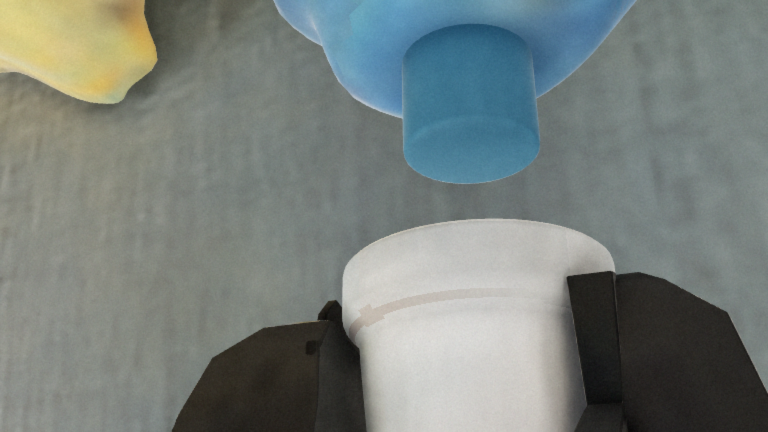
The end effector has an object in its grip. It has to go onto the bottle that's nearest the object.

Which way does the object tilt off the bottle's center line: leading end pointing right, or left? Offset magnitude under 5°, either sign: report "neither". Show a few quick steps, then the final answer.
Leading end at (476, 271)
10 mm back along its center line: (482, 377)
If it were straight, that would be at (481, 377)
The difference has a component of 0.9 px right
At about 11.36 px/mm, that's 0.9 / 11.36 = 0.1 mm
Its back end leans asin(0.1 / 10) = 1° that way, so its leading end points left
Answer: neither
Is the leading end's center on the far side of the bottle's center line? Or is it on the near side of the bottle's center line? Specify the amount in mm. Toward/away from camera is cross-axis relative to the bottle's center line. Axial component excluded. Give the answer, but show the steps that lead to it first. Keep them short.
Leading end at (476, 271), bottle at (471, 154)
Gap along the axis ≈ 18.1 mm
Pushed straight on, it lands at (468, 106)
Its miss has a component of 47.7 px to the near side
Scale that way ≈ 4.72 px/mm
Offset = 47.7 / 4.72 = 10.1 mm
Answer: 10.1 mm to the near side
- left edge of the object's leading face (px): (344, 278)
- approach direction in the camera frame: [0.00, -0.91, 0.42]
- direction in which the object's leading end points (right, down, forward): [-0.01, -0.91, 0.42]
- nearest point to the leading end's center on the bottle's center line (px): (479, 306)
